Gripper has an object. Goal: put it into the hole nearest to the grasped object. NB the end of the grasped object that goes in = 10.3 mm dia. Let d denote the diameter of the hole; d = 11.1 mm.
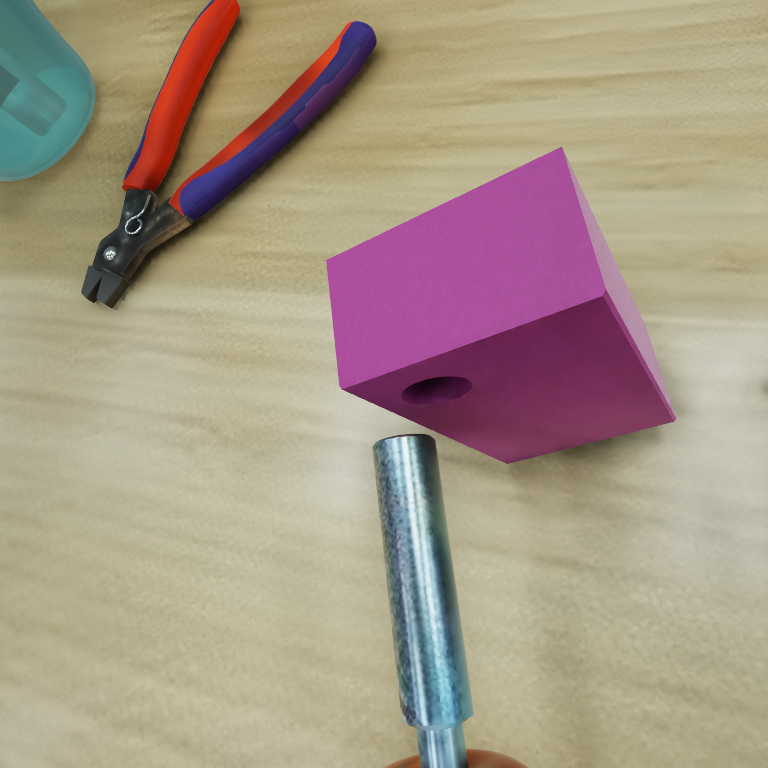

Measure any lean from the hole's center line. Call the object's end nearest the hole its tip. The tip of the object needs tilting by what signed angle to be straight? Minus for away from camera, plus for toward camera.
-3.9°
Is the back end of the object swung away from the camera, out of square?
Yes
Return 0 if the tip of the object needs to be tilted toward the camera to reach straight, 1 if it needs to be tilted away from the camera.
1
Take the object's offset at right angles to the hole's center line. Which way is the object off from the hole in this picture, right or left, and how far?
Left, 6 mm
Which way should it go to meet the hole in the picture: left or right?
Right
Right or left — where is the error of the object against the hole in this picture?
Left
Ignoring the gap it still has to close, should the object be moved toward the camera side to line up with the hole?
Yes
